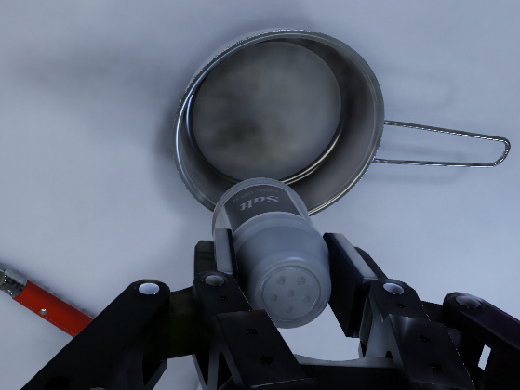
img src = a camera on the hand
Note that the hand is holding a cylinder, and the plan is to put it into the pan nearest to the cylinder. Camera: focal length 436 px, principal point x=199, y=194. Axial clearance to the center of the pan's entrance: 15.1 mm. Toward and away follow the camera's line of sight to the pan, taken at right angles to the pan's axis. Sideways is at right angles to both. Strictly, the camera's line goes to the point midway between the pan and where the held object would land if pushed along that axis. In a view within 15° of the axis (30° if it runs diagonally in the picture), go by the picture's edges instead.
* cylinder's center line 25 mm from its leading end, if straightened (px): x=269, y=258
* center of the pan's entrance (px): x=278, y=140
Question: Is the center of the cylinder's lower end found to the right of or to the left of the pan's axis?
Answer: left
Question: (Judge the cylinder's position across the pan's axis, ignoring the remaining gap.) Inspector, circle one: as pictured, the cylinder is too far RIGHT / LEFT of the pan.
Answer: Left
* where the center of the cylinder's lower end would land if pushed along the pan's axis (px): x=253, y=206
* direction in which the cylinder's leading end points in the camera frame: [-0.01, -0.25, 0.97]
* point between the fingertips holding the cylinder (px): x=273, y=252
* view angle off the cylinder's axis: 20°
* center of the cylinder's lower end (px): x=259, y=223
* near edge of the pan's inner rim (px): x=244, y=45
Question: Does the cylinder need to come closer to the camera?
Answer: Yes.
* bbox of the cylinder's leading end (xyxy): [211, 177, 306, 268]
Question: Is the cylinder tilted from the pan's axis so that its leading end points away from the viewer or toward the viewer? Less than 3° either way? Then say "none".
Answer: away
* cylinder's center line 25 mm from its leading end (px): x=267, y=242
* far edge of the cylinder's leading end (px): x=276, y=264
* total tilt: 19°
